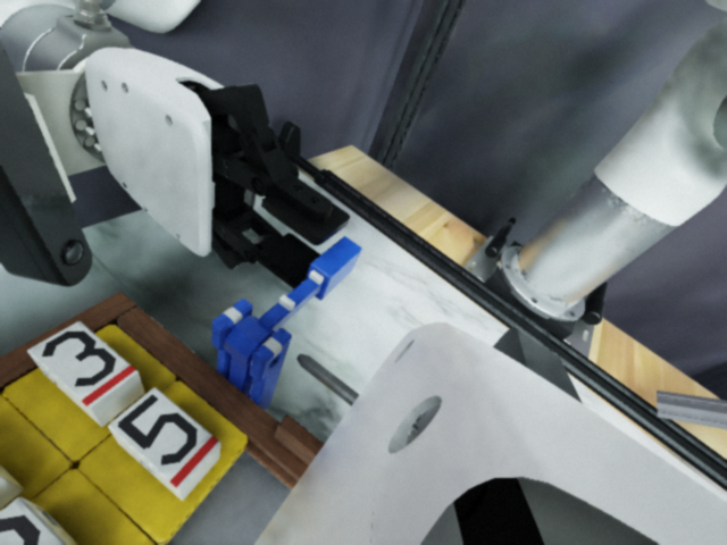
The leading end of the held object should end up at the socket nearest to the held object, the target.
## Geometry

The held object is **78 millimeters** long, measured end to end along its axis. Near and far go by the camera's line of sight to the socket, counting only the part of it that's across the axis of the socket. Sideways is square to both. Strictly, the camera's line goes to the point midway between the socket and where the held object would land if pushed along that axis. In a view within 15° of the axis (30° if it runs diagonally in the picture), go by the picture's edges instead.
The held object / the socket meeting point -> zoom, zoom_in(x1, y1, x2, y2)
zoom_in(240, 300, 360, 420)
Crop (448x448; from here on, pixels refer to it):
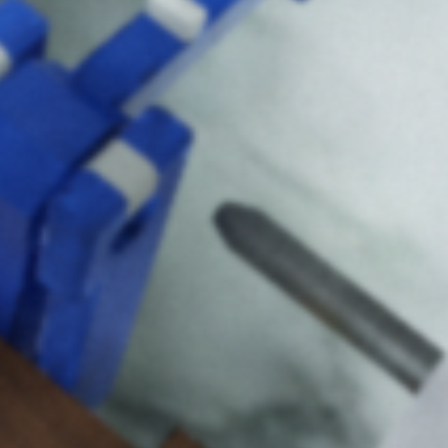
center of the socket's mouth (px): (133, 225)
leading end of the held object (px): (218, 209)
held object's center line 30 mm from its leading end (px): (412, 360)
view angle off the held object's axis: 80°
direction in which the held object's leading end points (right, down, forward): [-0.81, -0.57, 0.16]
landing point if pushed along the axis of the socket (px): (179, 178)
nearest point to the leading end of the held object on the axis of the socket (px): (173, 257)
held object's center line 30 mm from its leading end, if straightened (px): (412, 360)

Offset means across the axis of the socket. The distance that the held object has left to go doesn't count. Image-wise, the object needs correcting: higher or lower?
Lower

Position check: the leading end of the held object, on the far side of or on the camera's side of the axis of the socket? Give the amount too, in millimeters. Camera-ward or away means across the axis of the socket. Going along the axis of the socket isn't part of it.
Unclear from this view: probably between 1.0 mm to the camera's side and 9.0 mm to the far side. A closer look or another angle would help.
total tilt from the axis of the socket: 0°
